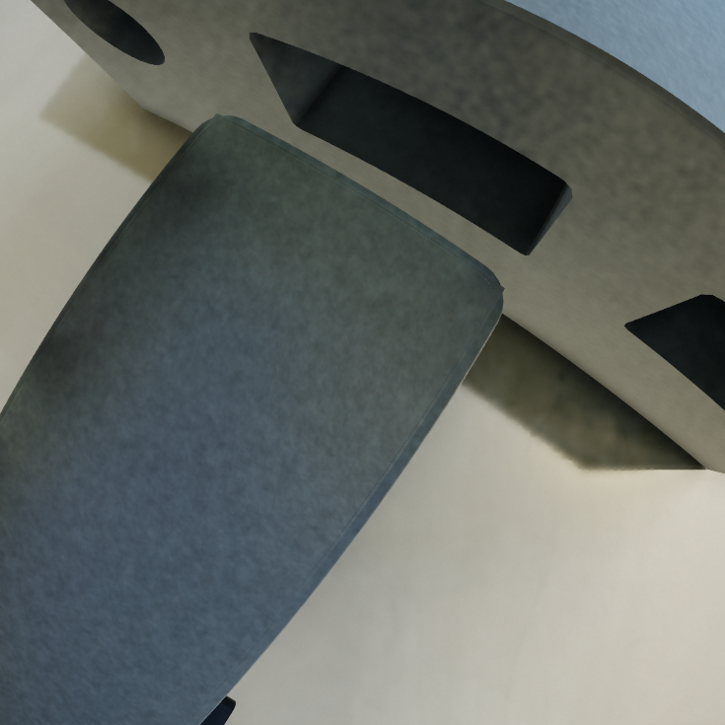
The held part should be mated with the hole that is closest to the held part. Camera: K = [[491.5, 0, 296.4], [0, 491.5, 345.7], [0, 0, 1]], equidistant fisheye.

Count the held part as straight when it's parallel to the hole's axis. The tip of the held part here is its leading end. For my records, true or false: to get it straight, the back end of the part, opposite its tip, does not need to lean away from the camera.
False
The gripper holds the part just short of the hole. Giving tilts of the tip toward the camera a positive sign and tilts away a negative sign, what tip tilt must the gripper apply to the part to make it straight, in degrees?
+7°
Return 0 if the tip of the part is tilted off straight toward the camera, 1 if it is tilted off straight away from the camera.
1
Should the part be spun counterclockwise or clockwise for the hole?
Counterclockwise
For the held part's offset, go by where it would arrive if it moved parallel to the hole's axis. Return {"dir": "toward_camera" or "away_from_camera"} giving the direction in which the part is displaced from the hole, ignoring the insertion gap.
{"dir": "away_from_camera"}
